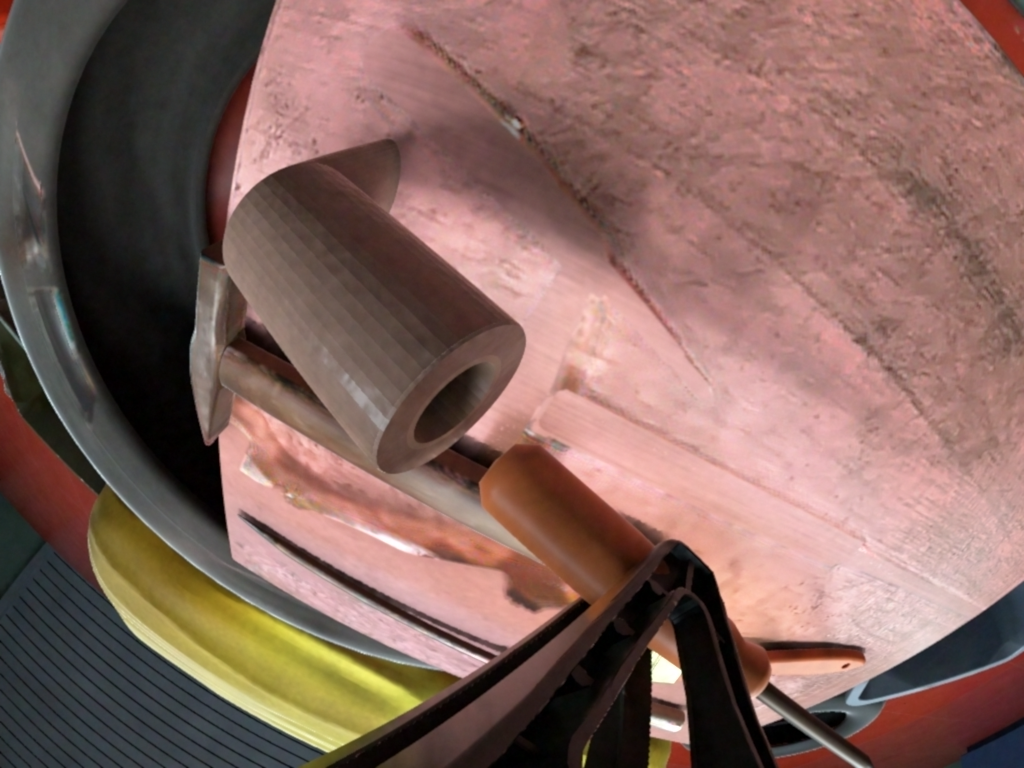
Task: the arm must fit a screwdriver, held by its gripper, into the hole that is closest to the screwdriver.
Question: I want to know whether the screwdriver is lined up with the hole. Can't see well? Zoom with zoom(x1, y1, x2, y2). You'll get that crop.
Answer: zoom(320, 340, 630, 650)
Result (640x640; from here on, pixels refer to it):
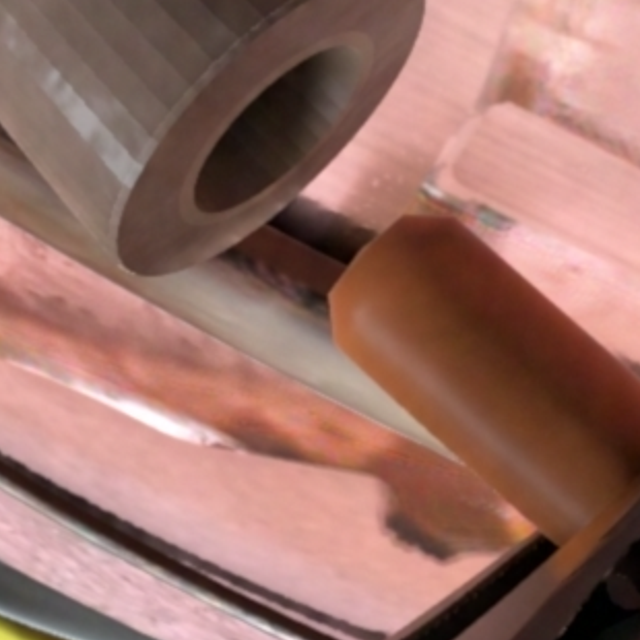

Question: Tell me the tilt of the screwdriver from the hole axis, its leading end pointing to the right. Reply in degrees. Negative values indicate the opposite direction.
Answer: -2

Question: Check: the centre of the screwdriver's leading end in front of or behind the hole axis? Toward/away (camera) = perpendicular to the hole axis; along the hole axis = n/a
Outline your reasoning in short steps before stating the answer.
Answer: Leading end at (361, 250), hole at (280, 132)
Gap along the axis ≈ 9.0 mm
Pushed straight in, it lands at (294, 182)
Its miss has a component of 45.3 px away from the viewer
Scale that way ≈ 3.61 px/mm
Offset = 45.3 / 3.61 = 12.5 mm
=> behind

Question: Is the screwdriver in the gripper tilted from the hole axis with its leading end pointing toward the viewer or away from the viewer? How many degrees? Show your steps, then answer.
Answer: If it were straight, the screwdriver would be seen about 78° from end-on
It's seen about 91° from end-on
Its rear end leans 91 - 78 = 13° away from the viewer, so its leading end points toward the viewer
=> toward, 13°

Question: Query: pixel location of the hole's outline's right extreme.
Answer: (360, 53)

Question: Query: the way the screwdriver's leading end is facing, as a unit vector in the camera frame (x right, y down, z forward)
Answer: [-0.74, -0.67, 0.06]

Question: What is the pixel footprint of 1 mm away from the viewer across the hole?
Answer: 4.2

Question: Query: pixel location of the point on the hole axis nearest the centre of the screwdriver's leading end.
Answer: (357, 208)

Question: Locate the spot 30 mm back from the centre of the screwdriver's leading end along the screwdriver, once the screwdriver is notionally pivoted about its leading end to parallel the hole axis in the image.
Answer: (601, 483)
